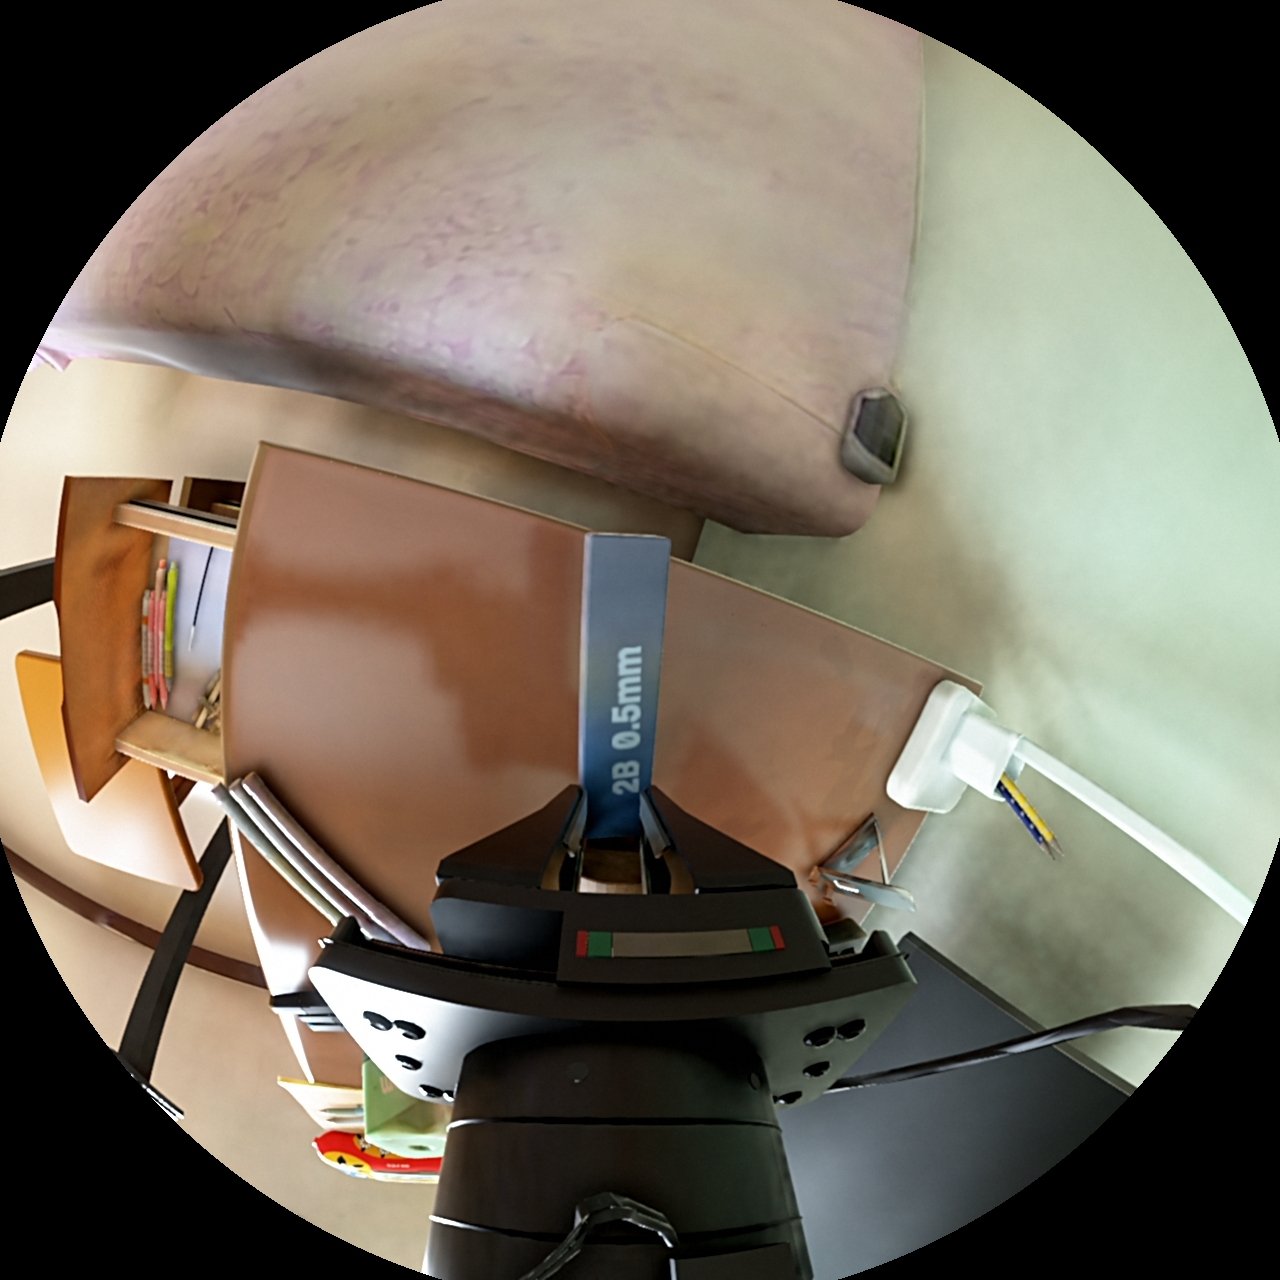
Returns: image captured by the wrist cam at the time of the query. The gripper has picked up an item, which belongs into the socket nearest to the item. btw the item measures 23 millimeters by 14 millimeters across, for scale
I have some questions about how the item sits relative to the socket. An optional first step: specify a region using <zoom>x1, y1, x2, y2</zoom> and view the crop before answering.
<zoom>480, 600, 760, 880</zoom>
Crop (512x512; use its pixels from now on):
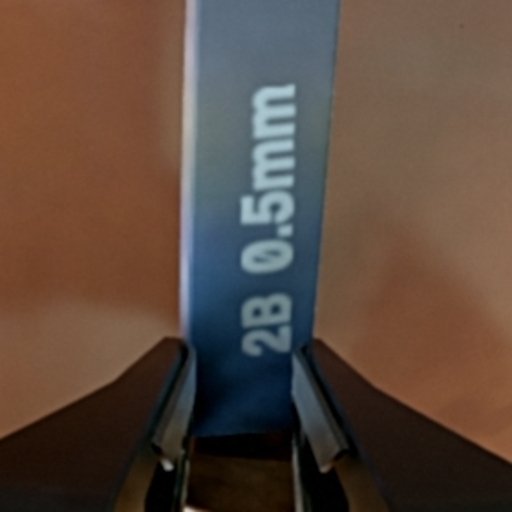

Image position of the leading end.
(241, 413)

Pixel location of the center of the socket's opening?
(249, 434)

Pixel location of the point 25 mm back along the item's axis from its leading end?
(245, 309)

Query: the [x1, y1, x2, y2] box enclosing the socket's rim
[185, 407, 308, 462]

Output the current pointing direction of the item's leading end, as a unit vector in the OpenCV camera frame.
[-0.06, 0.96, 0.27]

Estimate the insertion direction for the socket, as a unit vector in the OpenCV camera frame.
[-0.08, 0.96, 0.25]

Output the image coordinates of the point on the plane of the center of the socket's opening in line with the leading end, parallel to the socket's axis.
(240, 432)

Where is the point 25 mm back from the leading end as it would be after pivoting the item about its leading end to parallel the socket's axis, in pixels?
(247, 308)

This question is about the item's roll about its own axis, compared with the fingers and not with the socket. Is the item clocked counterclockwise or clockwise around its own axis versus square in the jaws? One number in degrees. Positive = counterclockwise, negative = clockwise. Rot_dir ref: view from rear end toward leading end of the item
11

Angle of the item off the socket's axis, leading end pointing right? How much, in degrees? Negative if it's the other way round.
1

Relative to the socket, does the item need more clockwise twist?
Yes.

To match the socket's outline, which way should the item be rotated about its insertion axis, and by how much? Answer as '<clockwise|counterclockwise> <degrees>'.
clockwise 15

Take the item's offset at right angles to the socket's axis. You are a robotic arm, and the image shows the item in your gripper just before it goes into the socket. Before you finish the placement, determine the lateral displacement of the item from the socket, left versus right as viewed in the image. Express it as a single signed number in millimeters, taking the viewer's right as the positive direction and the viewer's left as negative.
-1.9 mm

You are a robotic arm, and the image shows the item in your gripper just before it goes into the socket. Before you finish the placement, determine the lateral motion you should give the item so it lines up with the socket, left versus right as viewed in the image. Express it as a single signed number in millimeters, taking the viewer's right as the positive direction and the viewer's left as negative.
+1.9 mm

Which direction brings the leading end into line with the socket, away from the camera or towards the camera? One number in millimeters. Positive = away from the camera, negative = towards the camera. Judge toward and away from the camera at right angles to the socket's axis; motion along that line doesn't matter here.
-0.6
